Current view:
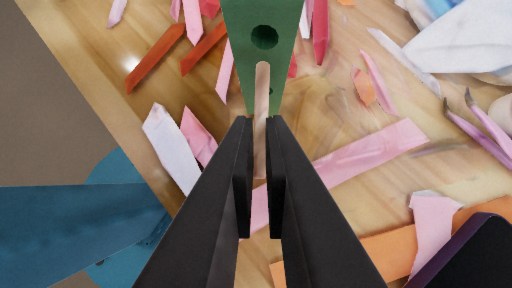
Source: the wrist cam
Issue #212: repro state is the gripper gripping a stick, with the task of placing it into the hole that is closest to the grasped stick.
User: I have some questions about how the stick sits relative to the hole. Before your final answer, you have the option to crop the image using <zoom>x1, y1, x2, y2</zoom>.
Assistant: <zoom>200, 0, 340, 140</zoom>
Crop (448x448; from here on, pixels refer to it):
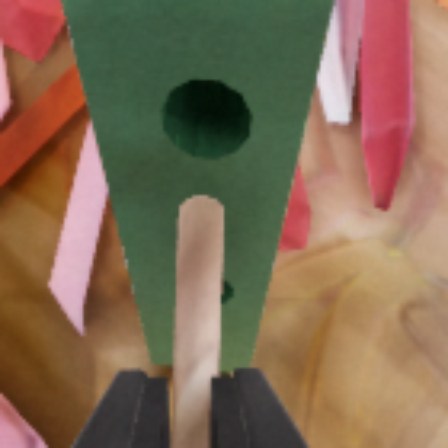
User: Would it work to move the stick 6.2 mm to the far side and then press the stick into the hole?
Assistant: Not yet. That move goes the wrong way. Tilt the stick's tail end 6.5° left and 12.4° to the near side, pivoting on its leading end. Shift the stick 6.2 mm to the near side. Then push it straight in.
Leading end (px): (201, 205)
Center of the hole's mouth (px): (206, 122)
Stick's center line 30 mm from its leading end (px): (194, 404)
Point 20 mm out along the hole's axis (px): (187, 246)
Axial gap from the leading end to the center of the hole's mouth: 8.4 mm
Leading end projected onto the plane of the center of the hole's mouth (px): (208, 158)
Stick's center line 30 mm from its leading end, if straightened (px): (173, 392)
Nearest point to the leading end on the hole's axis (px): (198, 172)
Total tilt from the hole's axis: 14.0°
